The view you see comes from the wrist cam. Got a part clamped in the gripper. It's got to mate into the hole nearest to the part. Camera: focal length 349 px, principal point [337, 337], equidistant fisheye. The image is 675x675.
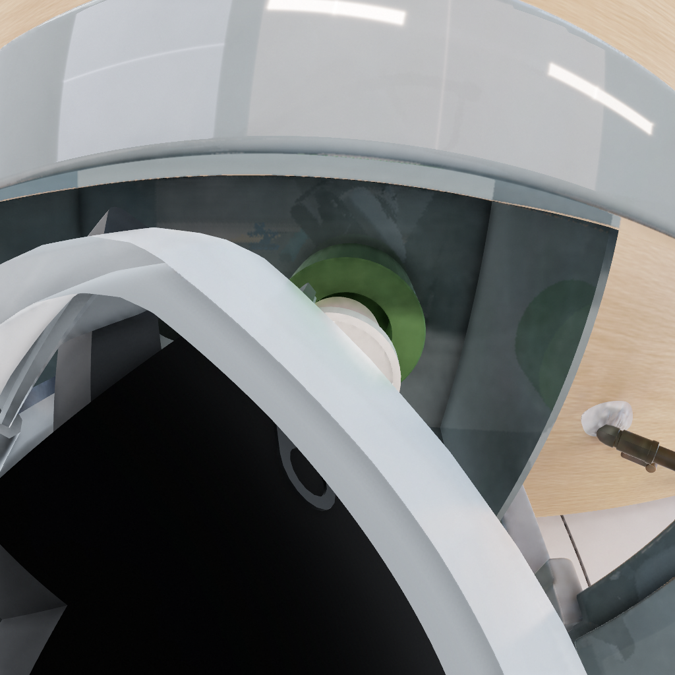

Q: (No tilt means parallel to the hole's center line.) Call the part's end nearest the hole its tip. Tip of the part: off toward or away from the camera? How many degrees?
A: Away, 4.7°
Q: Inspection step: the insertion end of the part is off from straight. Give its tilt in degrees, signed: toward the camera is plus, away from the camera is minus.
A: -4.7°
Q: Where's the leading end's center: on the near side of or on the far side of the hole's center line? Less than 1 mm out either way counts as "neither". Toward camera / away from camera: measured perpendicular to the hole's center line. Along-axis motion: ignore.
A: Near side
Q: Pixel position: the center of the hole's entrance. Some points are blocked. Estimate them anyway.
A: [346, 335]
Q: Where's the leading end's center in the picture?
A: [338, 337]
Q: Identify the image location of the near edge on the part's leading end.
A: [345, 297]
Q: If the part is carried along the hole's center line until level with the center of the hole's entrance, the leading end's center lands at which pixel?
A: [339, 330]
